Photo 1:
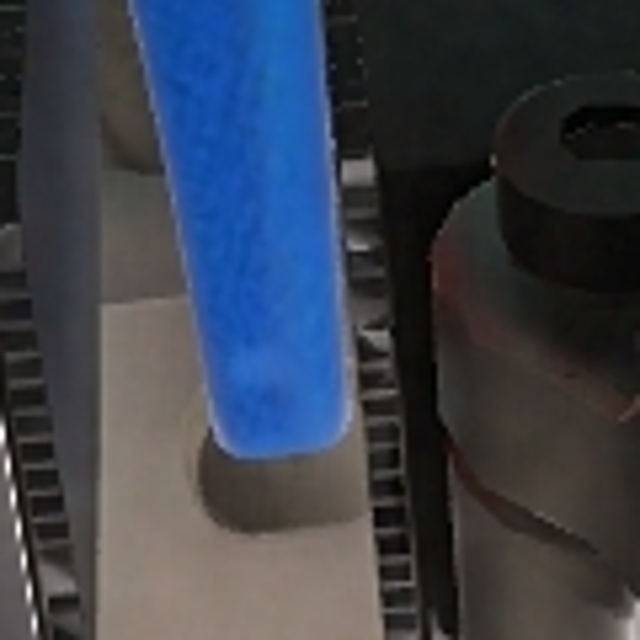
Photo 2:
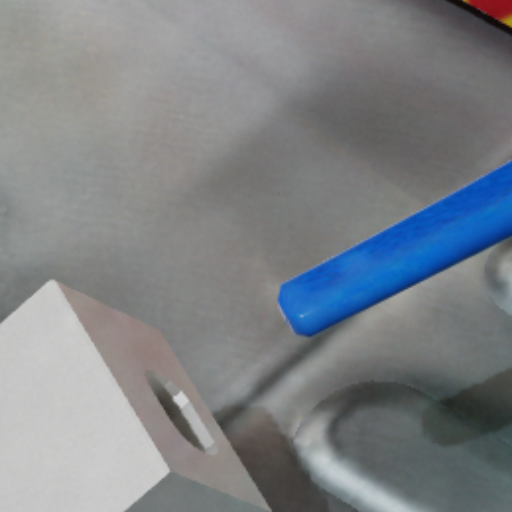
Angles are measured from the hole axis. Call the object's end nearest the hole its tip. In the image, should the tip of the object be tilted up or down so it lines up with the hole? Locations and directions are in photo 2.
down
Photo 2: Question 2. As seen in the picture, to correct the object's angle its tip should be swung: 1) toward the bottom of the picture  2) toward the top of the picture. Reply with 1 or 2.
1
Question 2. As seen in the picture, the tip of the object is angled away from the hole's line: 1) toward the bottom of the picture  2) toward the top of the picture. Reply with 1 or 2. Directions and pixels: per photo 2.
2
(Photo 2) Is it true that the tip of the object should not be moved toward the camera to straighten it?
Yes
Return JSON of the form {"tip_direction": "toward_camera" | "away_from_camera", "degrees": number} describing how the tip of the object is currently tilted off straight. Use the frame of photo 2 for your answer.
{"tip_direction": "toward_camera", "degrees": 23}
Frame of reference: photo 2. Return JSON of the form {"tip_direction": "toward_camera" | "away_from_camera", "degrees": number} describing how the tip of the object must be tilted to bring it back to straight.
{"tip_direction": "away_from_camera", "degrees": 23}
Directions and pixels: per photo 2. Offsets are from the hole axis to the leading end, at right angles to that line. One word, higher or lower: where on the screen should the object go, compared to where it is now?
lower
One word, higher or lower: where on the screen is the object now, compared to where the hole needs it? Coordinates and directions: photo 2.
higher
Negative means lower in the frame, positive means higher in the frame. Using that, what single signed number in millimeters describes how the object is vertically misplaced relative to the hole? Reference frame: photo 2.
+0.6 mm
